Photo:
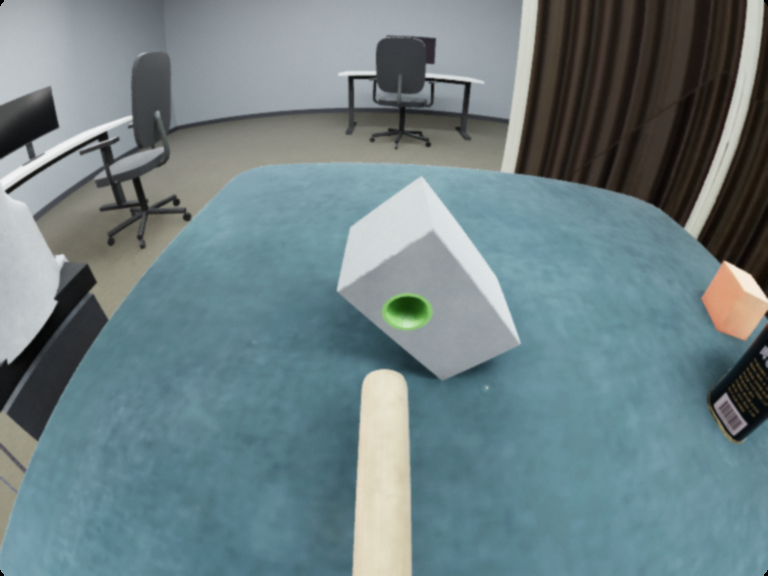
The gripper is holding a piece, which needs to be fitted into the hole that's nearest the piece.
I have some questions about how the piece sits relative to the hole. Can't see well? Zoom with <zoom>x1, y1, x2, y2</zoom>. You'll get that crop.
<zoom>190, 210, 500, 520</zoom>
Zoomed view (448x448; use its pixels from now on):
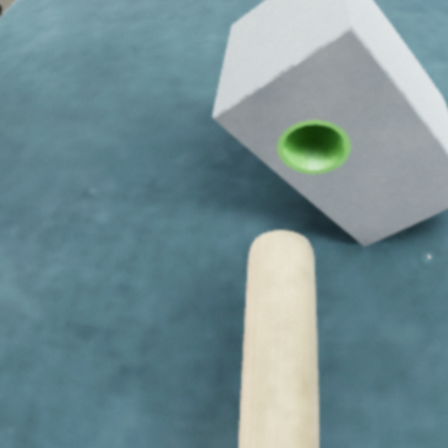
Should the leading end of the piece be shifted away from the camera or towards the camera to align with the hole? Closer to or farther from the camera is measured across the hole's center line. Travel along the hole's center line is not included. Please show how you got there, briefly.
Leading end at x=281, y=242, hole at x=314, y=148
Gap along the axis ≈ 34.8 mm
Pushed straight in, it lands at x=284, y=143
Its miss has a component of 5.0 px towards the camera
Scale that way ≈ 2.47 px/mm
Offset = 5.0 / 2.47 = 2.0 mm
Final answer: Away
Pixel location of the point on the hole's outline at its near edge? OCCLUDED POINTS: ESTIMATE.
x=314, y=124
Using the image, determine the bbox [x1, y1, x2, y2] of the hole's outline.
[283, 124, 345, 170]
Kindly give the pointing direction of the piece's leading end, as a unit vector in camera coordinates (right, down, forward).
[0.02, -0.62, 0.78]
